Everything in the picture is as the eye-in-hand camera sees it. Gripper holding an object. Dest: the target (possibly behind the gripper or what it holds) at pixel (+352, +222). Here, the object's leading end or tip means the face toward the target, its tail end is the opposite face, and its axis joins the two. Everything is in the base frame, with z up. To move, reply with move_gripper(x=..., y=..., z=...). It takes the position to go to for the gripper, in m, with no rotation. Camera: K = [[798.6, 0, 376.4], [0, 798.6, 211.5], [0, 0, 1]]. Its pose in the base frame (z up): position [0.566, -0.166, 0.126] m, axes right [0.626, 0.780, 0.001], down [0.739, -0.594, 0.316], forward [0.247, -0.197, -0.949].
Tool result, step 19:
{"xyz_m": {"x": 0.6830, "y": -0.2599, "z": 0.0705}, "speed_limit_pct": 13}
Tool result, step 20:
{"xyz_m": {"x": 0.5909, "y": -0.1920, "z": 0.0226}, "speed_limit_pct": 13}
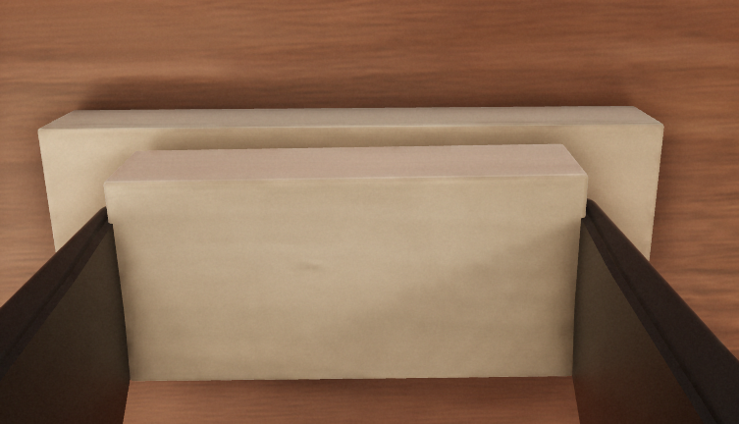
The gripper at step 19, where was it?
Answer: {"x": 0.6830, "y": -0.2599, "z": 0.0705}

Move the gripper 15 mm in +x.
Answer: move_gripper(x=0.6059, y=-0.1920, z=0.0226)
